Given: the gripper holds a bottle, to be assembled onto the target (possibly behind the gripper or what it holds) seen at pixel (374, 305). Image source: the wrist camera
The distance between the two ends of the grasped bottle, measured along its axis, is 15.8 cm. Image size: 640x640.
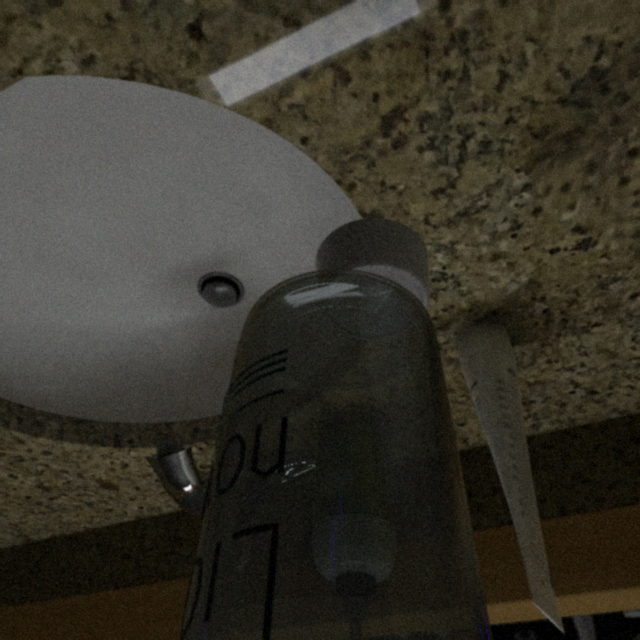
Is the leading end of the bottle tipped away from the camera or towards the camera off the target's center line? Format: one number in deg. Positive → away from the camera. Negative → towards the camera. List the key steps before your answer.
If it were straight, the bottle would be seen about 48° from end-on
It's seen about 47° from end-on
Its tail end leans 48 - 47 = 1° towards the camera, so its leading end points away from the camera
Answer: 1
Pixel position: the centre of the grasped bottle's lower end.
(338, 337)
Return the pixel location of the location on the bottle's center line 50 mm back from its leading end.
(337, 498)
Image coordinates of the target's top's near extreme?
(374, 263)
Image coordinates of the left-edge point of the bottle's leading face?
(245, 339)
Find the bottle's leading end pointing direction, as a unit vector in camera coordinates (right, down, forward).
[0.03, -0.71, 0.70]
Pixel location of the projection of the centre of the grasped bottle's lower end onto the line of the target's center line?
(376, 331)
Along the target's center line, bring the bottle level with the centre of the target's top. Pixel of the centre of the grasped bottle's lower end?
(338, 311)
